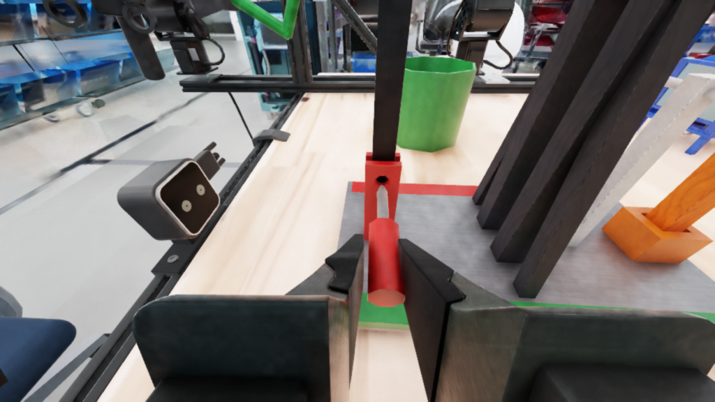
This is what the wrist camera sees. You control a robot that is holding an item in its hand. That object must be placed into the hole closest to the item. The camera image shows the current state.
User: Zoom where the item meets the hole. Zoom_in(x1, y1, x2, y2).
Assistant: zoom_in(330, 130, 430, 230)
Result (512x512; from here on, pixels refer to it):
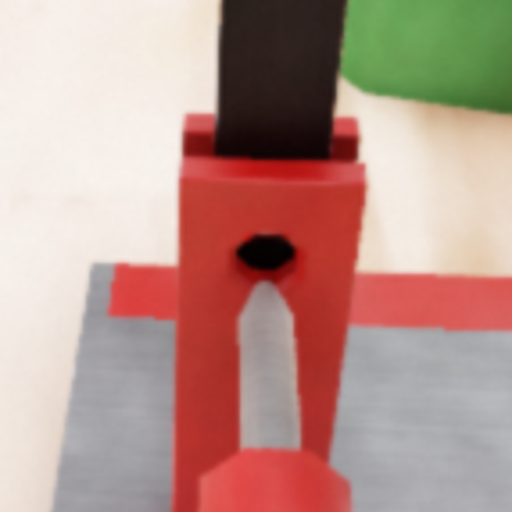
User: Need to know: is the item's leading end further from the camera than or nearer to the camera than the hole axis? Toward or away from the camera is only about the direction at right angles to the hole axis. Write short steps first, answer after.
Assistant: Leading end at (264, 288), hole at (266, 264)
Gap along the axis ≈ 8.5 mm
Pushed straight in, it lands at (263, 246)
Its miss has a component of 17.4 px nearer to the camera
Scale that way ≈ 6.66 px/mm
Offset = 17.4 / 6.66 = 2.6 mm
=> Nearer
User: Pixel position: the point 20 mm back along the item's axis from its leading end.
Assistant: (269, 405)
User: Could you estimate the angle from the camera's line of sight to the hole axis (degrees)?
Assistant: 36
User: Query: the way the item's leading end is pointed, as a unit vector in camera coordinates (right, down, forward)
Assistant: [0.05, -0.66, 0.75]
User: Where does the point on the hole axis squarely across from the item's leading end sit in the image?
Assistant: (267, 306)
